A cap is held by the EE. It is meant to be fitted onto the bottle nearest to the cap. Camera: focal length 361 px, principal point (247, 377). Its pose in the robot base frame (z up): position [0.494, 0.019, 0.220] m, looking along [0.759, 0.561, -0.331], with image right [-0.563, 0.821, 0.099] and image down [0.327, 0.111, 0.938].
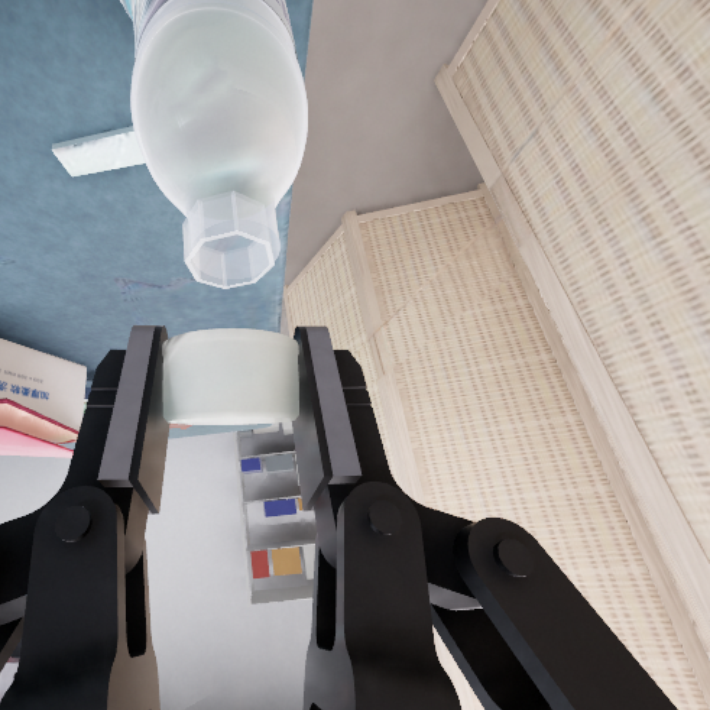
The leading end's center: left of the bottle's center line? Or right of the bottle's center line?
Left
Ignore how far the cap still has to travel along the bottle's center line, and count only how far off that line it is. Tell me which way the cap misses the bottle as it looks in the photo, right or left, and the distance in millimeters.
Left, 2 millimeters
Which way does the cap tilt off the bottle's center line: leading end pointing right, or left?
Right
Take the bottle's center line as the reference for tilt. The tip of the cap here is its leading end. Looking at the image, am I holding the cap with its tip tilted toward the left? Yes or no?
No
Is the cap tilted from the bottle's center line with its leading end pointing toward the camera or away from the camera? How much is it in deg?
Toward, 9.3 degrees
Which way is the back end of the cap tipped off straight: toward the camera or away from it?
The back end is tipped away from the camera.
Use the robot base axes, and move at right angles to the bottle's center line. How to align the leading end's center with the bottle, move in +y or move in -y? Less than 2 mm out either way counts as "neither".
+y
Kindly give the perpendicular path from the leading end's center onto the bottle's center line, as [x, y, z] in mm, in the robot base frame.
[6.4, 7.1, 0.0]
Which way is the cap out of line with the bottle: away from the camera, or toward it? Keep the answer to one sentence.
It is out of line toward the camera.
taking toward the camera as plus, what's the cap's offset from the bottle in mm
+9 mm
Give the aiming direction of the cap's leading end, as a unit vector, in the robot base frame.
[-0.18, -0.03, -0.98]
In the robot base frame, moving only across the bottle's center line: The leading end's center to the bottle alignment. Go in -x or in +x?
+x
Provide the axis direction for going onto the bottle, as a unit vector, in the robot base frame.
[0.00, 0.00, -1.00]
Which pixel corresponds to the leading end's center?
(230, 349)
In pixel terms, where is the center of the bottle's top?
(231, 262)
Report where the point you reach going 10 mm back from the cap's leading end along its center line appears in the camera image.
(231, 391)
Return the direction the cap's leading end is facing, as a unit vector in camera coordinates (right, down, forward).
[-0.02, -0.98, 0.18]
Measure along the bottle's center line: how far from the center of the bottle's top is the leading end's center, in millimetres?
31 mm
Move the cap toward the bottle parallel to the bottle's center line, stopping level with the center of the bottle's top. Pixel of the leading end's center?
(221, 241)
